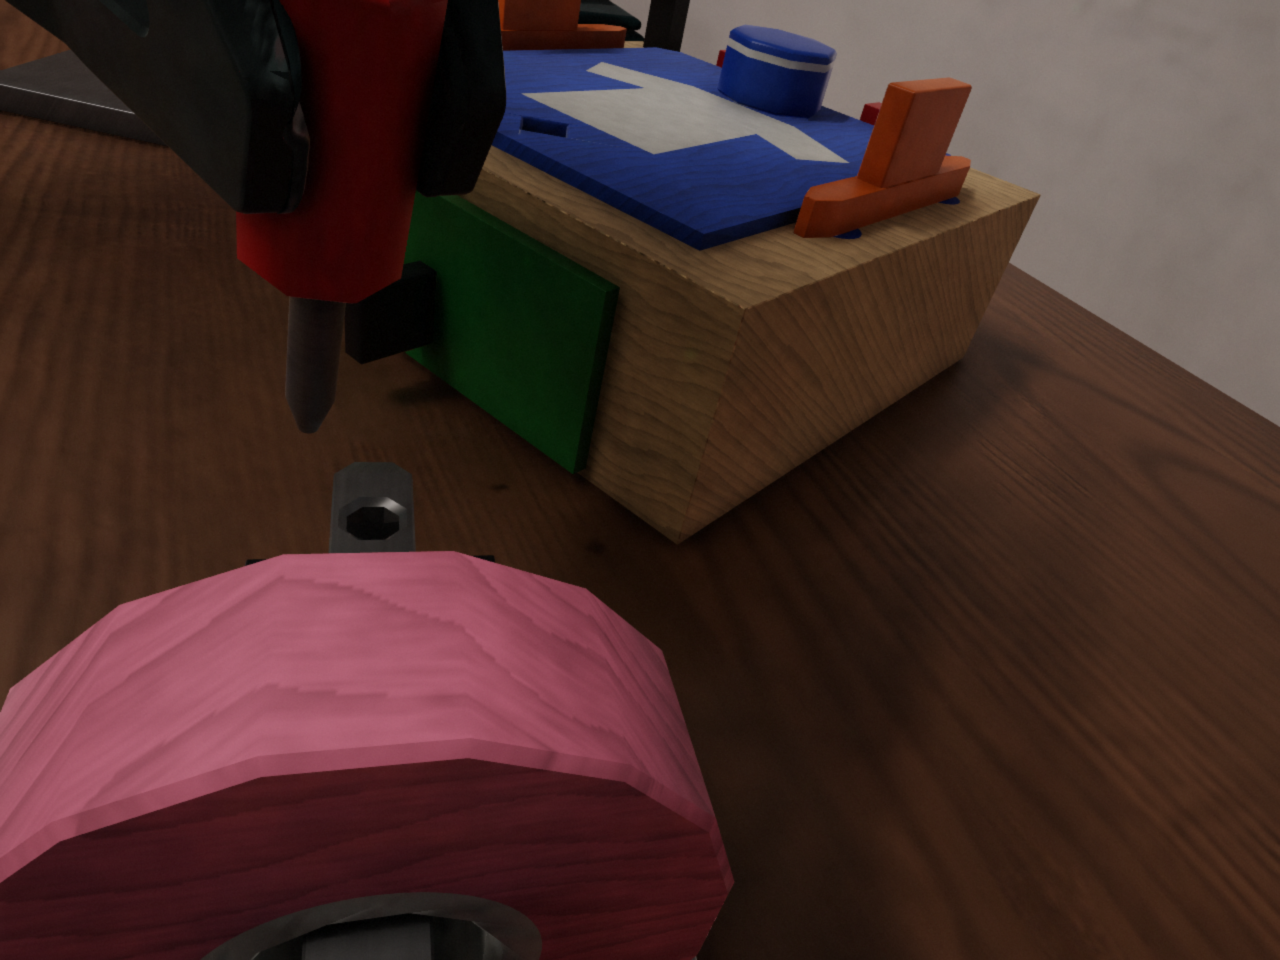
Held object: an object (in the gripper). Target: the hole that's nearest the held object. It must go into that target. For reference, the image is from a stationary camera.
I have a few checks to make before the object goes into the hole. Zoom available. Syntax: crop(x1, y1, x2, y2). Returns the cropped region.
crop(90, 250, 550, 710)
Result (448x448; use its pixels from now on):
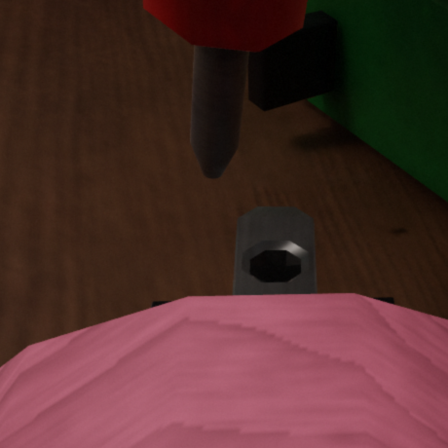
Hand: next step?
Swing the object's top 5° left and 15° farther from the camera, pivoting on its lower end. Shift the object 7.7 mm right. Then push it straight in.
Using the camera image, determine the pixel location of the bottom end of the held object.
[212, 172]
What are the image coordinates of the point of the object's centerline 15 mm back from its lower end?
[218, 88]
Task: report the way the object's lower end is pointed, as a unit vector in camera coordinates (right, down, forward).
[-0.34, 0.59, 0.73]
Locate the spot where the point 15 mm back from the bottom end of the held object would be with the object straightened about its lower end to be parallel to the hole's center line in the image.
[206, 66]
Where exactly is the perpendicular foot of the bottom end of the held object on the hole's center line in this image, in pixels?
[275, 171]
